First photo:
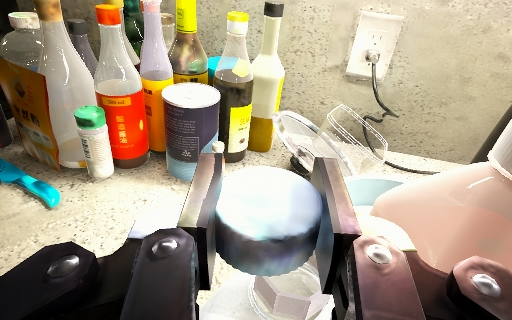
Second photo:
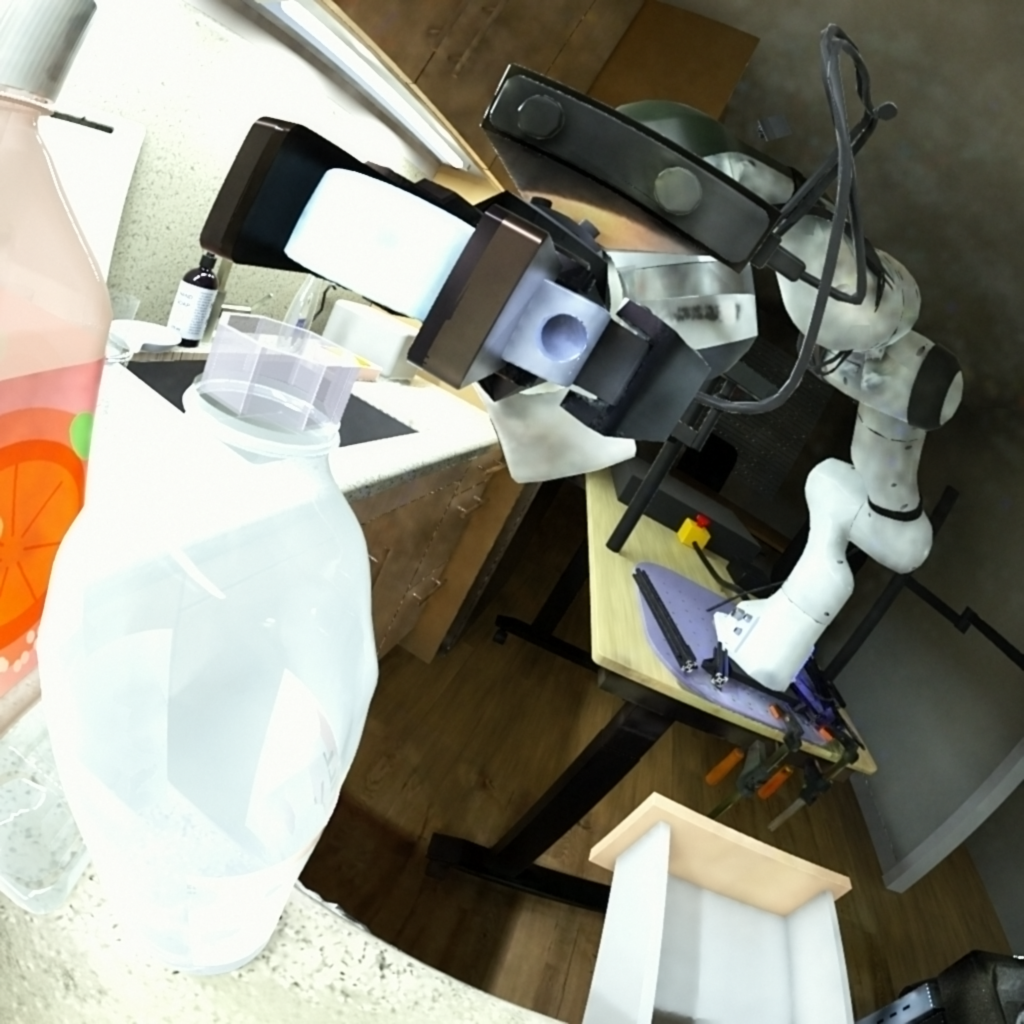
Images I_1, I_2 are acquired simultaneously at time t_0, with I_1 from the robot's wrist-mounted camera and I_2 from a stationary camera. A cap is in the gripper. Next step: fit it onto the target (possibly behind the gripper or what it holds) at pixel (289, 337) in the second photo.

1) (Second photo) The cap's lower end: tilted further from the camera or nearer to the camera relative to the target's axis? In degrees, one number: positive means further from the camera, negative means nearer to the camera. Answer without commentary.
1
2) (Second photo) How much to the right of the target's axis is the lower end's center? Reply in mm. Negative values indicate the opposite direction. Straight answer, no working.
10.7
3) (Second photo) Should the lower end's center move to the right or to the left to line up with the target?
left
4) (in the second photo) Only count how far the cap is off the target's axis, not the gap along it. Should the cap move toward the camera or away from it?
away
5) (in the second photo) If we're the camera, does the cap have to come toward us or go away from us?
away from us
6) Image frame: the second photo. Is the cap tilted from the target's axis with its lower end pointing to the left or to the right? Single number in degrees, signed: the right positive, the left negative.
-3
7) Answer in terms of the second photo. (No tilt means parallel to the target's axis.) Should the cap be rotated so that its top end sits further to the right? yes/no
no
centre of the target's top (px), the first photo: (296, 264)
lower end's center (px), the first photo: (263, 232)
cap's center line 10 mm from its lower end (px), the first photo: (265, 208)
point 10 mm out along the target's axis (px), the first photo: (301, 243)
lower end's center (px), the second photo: (378, 292)
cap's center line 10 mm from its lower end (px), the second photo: (408, 235)
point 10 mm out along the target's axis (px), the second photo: (311, 282)
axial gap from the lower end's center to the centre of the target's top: 12.8 mm
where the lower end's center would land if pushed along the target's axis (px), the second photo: (346, 365)
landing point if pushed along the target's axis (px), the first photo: (259, 258)
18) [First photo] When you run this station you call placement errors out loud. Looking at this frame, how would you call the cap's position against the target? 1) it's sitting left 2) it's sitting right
1
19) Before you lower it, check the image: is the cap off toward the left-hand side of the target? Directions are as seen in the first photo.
Yes
